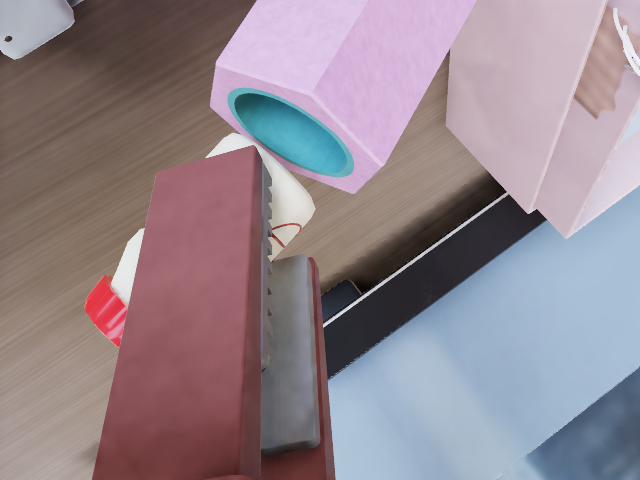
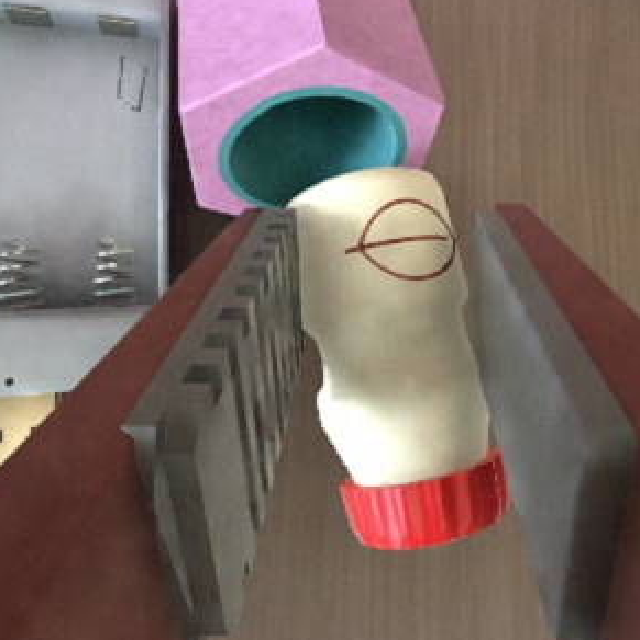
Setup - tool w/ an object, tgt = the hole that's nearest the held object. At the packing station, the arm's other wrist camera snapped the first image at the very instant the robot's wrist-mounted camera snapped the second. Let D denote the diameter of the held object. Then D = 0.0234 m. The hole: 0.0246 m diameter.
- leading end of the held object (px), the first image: (277, 168)
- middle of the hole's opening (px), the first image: (290, 135)
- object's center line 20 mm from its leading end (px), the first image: (208, 243)
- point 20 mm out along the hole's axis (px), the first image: (236, 222)
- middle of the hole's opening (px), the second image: (314, 159)
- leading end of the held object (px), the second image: (359, 193)
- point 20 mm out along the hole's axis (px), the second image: (335, 281)
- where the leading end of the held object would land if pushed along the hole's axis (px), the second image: (353, 167)
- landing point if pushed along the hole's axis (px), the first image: (289, 148)
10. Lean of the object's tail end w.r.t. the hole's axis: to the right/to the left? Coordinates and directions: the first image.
left
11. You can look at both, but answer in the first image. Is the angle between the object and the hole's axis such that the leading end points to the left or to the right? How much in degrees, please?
11° right
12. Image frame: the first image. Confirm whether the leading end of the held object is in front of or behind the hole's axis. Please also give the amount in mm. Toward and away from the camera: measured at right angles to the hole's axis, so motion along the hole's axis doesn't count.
6 mm behind
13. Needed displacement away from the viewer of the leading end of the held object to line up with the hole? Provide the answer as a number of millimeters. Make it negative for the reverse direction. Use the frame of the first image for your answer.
-6
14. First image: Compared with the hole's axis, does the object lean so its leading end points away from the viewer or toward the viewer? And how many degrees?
12° toward
